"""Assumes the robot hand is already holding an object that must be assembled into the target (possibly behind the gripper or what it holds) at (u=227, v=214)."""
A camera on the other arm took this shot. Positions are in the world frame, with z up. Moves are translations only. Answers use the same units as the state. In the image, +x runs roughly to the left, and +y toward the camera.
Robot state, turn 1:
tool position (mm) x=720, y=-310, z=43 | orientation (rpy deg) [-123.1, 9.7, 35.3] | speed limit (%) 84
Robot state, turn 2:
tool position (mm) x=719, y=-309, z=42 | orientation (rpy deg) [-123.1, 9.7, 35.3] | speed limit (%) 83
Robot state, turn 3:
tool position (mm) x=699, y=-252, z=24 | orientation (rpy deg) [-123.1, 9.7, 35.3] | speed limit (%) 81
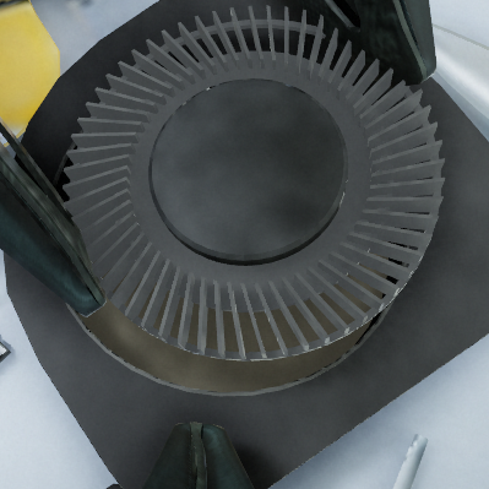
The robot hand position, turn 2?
x=719, y=-309, z=42

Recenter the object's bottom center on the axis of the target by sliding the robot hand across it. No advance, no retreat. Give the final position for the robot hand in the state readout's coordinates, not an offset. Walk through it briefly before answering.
Now at x=699, y=-252, z=24
Move by x=3, y=3, z=0
x: 699 + 3 = 702
y: -252 + 3 = -249
z: 24 + 0 = 24
=> x=702, y=-249, z=24

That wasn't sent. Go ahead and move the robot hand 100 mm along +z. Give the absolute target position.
x=699, y=-252, z=124
